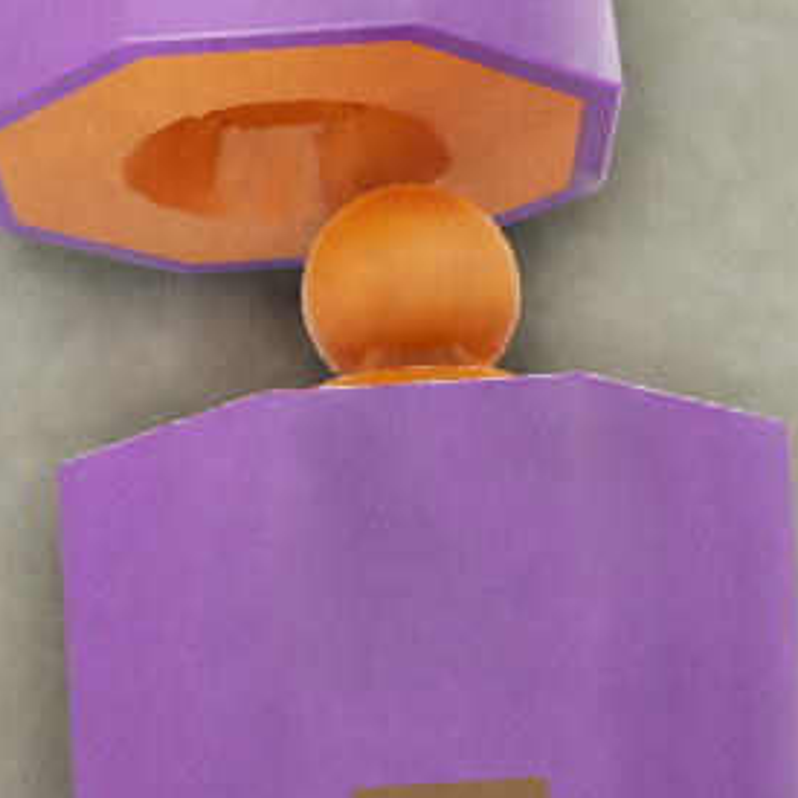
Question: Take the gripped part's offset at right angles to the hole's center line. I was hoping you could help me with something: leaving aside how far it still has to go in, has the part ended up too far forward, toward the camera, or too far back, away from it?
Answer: forward

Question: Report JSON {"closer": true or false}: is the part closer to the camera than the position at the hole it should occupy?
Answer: {"closer": true}

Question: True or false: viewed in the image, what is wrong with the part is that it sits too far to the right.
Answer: True

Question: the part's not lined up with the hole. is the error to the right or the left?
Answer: to the right
